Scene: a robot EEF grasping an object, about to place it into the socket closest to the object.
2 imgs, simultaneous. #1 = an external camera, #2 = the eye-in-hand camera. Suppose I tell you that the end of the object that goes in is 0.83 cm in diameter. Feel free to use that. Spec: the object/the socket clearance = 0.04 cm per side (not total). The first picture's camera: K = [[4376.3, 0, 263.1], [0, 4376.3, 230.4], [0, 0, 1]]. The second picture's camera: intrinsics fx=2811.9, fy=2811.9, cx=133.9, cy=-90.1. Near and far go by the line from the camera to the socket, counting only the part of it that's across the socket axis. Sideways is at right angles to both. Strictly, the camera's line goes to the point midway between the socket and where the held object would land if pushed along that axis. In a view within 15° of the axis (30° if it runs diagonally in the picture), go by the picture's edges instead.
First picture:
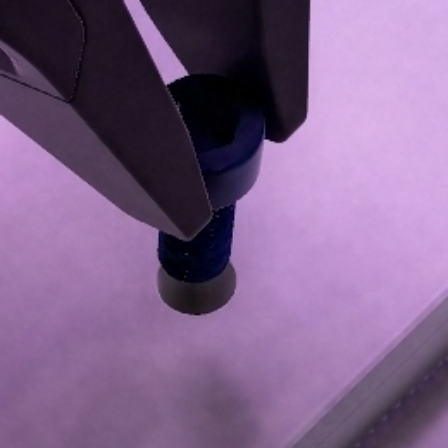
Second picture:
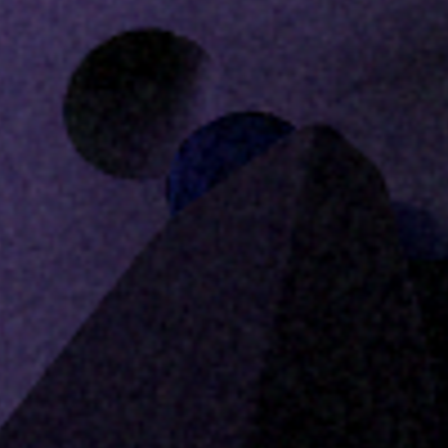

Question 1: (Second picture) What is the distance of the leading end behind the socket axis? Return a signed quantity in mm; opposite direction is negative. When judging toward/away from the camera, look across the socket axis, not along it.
1.6
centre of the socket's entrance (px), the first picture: (196, 280)
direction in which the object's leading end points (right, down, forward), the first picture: [-0.08, 0.49, 0.87]
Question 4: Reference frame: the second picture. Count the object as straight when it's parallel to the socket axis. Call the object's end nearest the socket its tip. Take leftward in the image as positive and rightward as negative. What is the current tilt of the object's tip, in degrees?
5°
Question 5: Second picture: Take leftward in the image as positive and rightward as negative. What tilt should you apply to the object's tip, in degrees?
-5°
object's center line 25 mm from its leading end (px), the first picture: (208, 138)
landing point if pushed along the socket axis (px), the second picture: (199, 107)
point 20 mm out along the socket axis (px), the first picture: (193, 182)
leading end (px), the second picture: (238, 179)
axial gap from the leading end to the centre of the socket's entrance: 10.4 mm
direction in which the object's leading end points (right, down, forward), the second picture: [-0.24, -0.23, 0.94]
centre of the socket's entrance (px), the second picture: (145, 106)
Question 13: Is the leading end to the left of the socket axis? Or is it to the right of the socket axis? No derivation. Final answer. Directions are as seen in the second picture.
right
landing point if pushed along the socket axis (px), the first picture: (195, 303)
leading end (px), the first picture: (193, 253)
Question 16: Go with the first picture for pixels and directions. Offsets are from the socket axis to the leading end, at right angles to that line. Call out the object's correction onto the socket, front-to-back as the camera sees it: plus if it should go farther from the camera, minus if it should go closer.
+3.1 mm
